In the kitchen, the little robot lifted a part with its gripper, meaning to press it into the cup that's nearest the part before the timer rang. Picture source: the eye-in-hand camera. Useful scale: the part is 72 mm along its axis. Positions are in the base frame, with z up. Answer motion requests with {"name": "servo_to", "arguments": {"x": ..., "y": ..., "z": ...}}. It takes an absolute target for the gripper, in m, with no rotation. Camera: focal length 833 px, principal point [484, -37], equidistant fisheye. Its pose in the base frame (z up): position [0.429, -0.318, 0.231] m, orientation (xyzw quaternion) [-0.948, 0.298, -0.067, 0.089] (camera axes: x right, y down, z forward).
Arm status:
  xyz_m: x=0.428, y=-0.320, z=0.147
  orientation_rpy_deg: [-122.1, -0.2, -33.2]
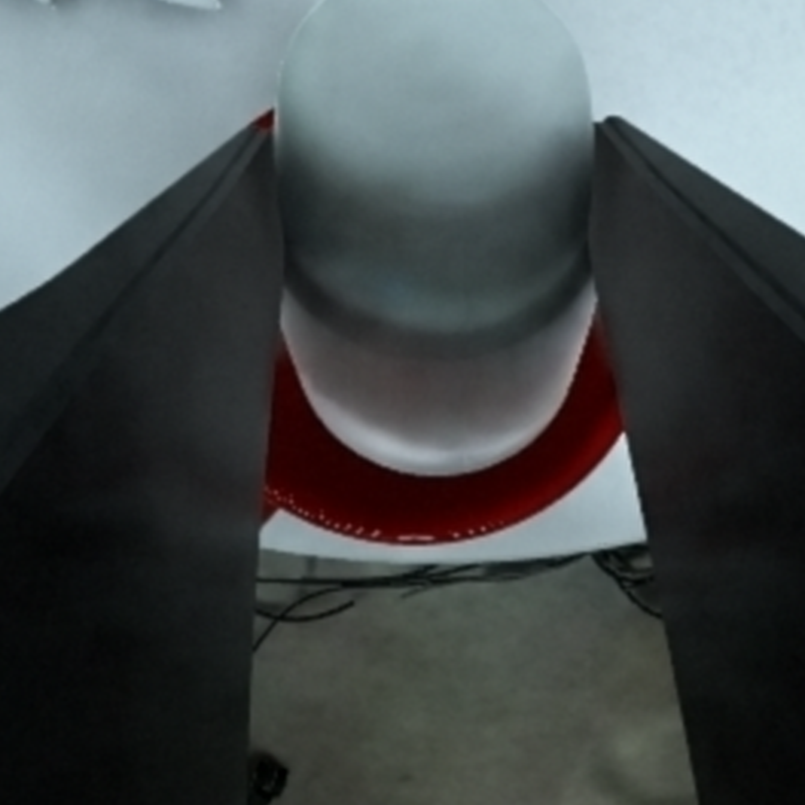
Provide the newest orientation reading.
[-122.1, -0.2, -33.2]
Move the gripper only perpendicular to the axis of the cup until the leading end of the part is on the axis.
{"name": "servo_to", "arguments": {"x": 0.424, "y": -0.319, "z": 0.147}}
